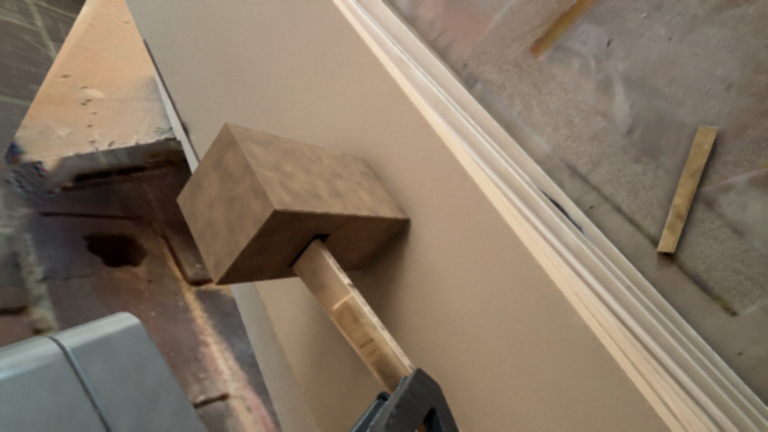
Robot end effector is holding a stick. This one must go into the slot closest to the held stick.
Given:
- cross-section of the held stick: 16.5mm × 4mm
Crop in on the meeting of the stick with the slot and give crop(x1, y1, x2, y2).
crop(210, 180, 440, 410)
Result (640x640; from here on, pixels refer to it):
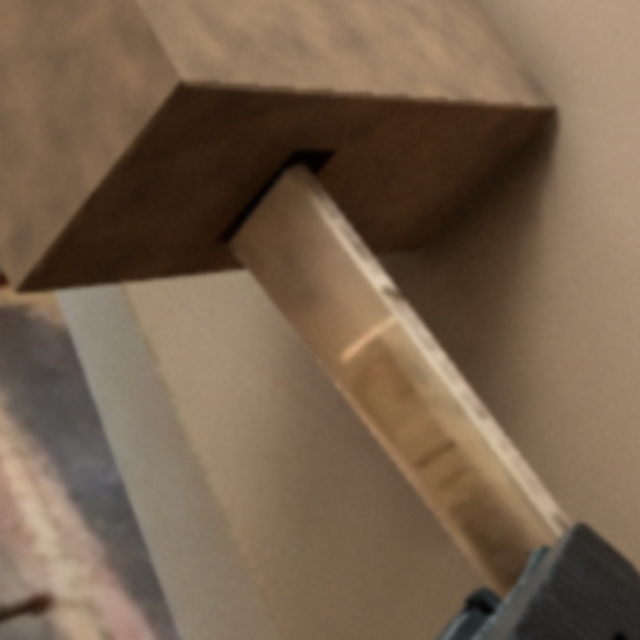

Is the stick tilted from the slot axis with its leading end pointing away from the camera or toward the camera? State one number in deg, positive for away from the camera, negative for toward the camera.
-13

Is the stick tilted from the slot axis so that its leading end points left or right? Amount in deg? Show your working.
Leading end at (262, 197)
50 mm back along its center line: (485, 486)
If it were straight, that would be at (445, 513)
The difference has a component of 49.3 px right
At about 7.89 px/mm, that's 49.3 / 7.89 = 6.2 mm
Its back end leans asin(6.2 / 50) = 7° that way, so its leading end points left
Final answer: Left, 7 degrees

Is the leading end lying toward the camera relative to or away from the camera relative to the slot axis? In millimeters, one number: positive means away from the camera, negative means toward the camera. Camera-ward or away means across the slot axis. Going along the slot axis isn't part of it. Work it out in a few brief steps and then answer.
Leading end at (262, 197), slot at (275, 197)
Gap along the axis ≈ 2.0 mm
Pushed straight in, it lands at (256, 186)
Its miss has a component of 18.3 px toward the camera
Scale that way ≈ 2.99 px/mm
Offset = 18.3 / 2.99 = 6.1 mm
Final answer: -6.1
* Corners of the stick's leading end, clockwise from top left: (286, 167), (303, 160), (239, 226), (222, 234)
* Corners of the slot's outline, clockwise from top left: (295, 149), (338, 149), (256, 240), (212, 243)
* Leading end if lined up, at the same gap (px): (281, 207)
